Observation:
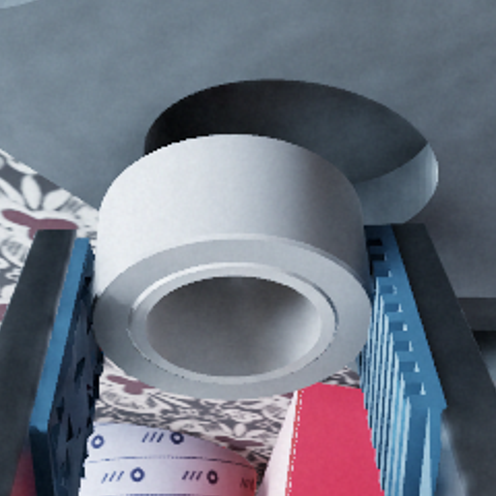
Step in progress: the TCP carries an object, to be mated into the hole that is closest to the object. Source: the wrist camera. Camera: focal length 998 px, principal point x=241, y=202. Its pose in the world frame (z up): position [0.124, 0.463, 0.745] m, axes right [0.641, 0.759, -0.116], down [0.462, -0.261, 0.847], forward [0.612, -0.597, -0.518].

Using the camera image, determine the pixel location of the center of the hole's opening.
x=288, y=172

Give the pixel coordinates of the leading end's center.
x=231, y=226

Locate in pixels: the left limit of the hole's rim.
x=143, y=153

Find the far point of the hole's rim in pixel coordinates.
x=276, y=242

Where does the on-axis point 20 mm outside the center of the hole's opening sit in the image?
x=275, y=292

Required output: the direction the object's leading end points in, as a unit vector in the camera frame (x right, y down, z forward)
[-0.02, -0.74, 0.67]

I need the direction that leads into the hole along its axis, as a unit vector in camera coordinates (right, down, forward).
[0.12, -0.85, 0.52]

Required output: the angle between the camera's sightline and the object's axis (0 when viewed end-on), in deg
49°

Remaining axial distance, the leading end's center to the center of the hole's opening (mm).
6.6 mm

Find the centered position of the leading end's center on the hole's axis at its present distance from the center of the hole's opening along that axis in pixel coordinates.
x=284, y=209

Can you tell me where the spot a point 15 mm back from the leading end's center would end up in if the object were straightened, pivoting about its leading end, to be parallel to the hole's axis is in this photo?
x=218, y=316

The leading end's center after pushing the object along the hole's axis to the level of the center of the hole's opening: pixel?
x=236, y=189

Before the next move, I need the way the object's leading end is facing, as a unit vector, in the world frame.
[0.05, -0.22, -0.97]

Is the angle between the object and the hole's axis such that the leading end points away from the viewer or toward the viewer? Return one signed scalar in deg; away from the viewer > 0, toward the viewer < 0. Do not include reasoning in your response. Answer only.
11

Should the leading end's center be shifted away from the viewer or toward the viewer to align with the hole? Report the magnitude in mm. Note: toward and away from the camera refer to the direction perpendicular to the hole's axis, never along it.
Toward, 6.7 mm

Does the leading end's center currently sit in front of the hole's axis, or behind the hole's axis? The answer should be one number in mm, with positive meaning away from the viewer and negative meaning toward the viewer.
6.7

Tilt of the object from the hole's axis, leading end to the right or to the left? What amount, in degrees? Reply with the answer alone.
Left, 7°

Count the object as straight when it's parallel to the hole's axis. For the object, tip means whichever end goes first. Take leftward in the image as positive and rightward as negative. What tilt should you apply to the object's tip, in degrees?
-7°

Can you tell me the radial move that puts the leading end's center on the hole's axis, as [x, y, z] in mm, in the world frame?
[0.2, 10.1, 0.0]

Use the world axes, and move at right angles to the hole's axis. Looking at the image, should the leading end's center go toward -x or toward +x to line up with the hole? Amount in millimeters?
+x, 0.2 mm
